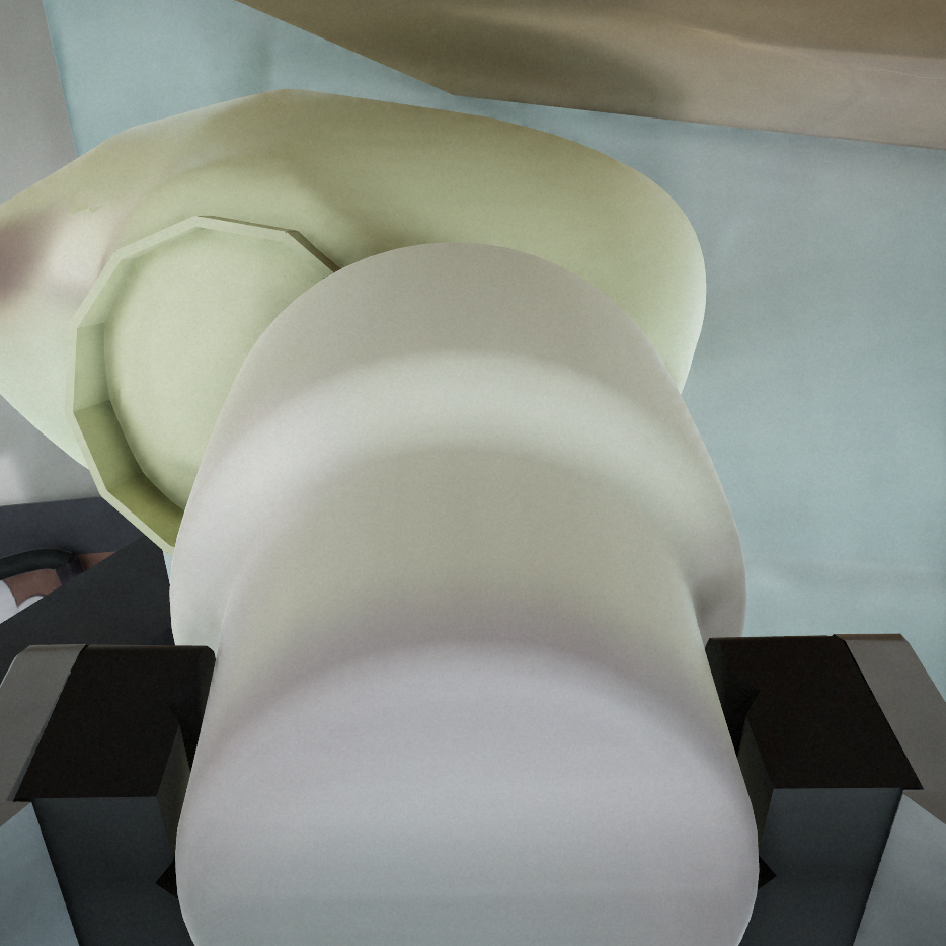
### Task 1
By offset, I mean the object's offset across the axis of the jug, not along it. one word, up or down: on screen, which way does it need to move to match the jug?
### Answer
up

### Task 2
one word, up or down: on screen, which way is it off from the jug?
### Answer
down

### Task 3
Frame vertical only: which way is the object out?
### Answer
Toward the bottom

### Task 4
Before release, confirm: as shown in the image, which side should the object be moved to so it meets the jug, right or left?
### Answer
Left

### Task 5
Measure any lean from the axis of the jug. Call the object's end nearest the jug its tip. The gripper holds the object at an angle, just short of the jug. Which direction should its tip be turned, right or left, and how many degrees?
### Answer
Right, 13 degrees

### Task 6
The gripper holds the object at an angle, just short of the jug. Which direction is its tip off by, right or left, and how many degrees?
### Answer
Left, 13 degrees

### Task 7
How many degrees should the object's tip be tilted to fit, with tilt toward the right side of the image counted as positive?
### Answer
13°

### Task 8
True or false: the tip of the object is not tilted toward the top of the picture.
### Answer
False
